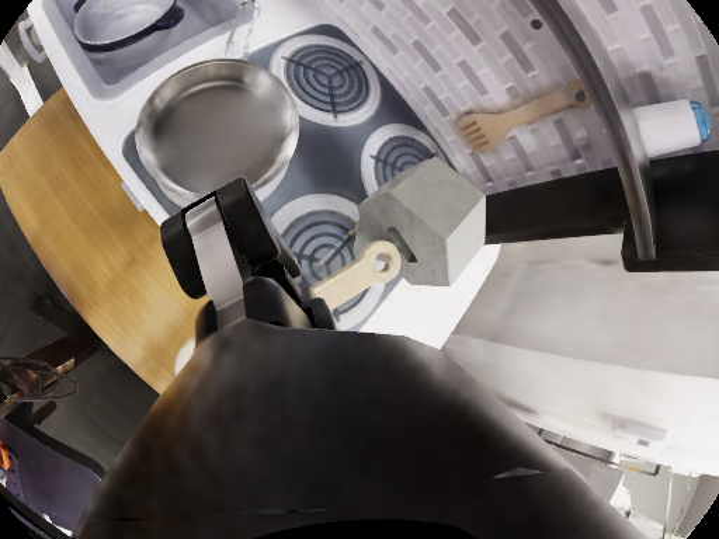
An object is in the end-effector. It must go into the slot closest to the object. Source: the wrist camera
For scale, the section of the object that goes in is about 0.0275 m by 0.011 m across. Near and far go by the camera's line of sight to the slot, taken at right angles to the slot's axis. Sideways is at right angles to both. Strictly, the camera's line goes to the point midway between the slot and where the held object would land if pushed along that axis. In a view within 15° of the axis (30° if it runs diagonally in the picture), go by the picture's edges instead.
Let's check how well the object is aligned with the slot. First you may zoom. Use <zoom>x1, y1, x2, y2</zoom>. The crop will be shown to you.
<zoom>320, 210, 470, 360</zoom>
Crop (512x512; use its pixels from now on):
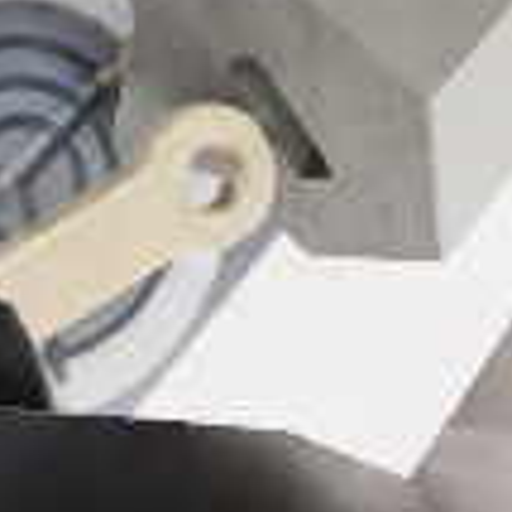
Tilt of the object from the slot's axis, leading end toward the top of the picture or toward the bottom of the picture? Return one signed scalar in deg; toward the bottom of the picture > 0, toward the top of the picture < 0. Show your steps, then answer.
Leading end at [259, 144]
50 mm back along its center line: [46, 272]
If it were straight, that would be at [81, 319]
The difference has a component of 58.3 px toward the top of the picture
At about 5.63 px/mm, that's 58.3 / 5.63 = 10.4 mm
Its tail end leans asin(10.4 / 50) = 12° that way, so its leading end points toward the bottom of the picture
Final answer: 12
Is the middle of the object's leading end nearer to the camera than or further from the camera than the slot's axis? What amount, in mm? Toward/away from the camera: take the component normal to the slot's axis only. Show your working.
Leading end at [259, 144], slot at [279, 120]
Gap along the axis ≈ 1.5 mm
Pushed straight in, it lands at [263, 139]
Its miss has a component of 24.5 px further from the camera
Scale that way ≈ 2.56 px/mm
Offset = 24.5 / 2.56 = 9.6 mm
Final answer: Further, 9.6 mm
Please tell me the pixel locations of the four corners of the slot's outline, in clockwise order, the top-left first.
[221, 63], [256, 54], [337, 177], [299, 179]
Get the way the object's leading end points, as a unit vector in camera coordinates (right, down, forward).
[0.81, -0.48, 0.35]
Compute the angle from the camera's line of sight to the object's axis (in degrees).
62°
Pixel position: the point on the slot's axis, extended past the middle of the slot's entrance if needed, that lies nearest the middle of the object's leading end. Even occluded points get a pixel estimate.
[274, 125]
